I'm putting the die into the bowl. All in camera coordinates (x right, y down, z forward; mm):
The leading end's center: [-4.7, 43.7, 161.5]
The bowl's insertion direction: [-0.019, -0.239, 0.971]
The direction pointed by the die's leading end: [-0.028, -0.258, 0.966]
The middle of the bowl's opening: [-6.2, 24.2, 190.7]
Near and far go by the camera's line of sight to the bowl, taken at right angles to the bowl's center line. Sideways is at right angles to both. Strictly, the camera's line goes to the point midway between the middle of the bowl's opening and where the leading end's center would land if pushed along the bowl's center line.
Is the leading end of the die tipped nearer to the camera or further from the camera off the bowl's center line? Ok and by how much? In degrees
1 degree nearer
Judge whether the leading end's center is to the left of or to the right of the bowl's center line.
Right
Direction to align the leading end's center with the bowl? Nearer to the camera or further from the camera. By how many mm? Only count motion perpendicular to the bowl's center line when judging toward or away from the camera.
12.0 mm nearer
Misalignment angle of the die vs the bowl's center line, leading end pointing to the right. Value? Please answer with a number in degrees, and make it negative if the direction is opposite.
-1
